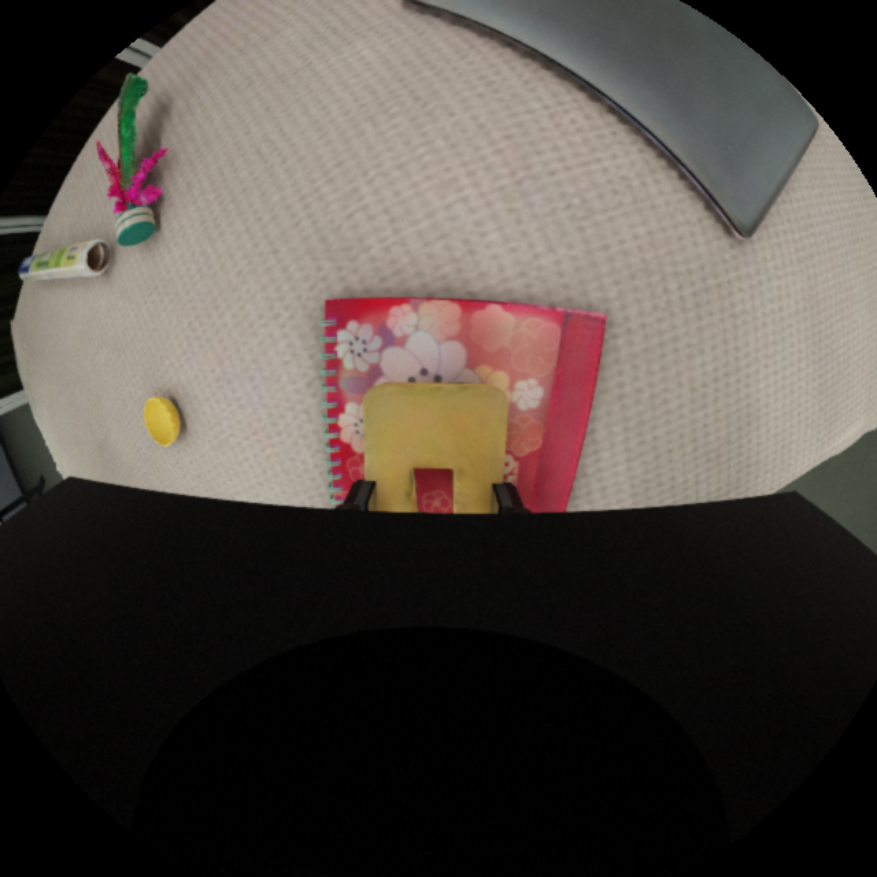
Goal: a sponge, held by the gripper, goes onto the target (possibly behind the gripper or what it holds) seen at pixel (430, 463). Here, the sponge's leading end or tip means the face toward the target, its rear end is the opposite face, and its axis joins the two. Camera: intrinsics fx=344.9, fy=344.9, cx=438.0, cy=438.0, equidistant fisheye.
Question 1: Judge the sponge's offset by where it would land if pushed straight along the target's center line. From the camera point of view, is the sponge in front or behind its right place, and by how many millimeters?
In front, 5.1 mm

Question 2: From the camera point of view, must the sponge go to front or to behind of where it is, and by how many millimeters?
To behind, 5.1 mm

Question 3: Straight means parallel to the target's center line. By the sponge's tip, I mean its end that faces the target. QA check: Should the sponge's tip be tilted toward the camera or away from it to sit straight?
The tip should be tilted 12° toward the camera.

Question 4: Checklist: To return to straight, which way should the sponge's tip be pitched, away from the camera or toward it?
The tip should be pitched 12° toward the camera.

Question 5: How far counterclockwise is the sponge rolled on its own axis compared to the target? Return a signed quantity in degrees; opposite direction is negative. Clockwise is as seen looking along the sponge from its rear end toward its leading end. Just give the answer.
3
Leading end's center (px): (434, 479)
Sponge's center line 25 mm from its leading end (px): (434, 495)
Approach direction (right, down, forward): [0.14, -0.37, 0.92]
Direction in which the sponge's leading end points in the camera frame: [0.00, -0.21, 0.98]
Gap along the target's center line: 26.4 mm
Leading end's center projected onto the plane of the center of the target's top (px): (440, 459)
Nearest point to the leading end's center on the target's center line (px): (422, 483)
